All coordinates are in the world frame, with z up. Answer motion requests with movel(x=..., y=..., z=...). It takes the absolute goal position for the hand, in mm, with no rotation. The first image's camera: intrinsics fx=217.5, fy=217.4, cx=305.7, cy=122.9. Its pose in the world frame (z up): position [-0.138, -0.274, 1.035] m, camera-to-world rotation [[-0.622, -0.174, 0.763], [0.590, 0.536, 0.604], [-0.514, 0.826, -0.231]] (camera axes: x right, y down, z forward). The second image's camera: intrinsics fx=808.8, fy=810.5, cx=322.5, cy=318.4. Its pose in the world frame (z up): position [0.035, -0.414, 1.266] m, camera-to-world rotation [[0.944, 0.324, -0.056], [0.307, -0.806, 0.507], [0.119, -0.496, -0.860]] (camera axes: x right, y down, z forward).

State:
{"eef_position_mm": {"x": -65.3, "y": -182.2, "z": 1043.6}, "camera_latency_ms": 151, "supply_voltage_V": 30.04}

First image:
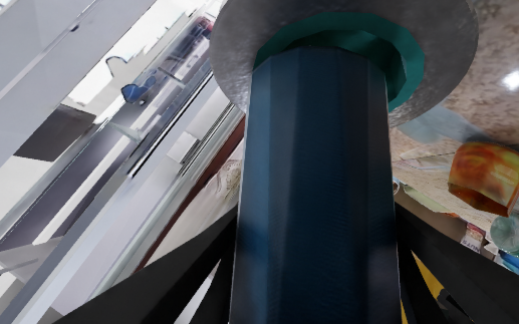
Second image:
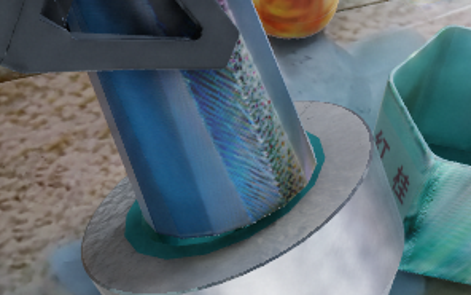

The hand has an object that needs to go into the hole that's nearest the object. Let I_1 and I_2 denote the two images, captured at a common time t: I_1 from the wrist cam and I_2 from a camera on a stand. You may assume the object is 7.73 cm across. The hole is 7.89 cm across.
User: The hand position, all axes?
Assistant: {"x": -65.3, "y": -182.2, "z": 1043.6}

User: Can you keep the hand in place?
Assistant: movel(x=-65.3, y=-182.2, z=1043.6)

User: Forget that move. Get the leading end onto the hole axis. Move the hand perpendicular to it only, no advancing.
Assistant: movel(x=-72.7, y=-176.9, z=1038.2)
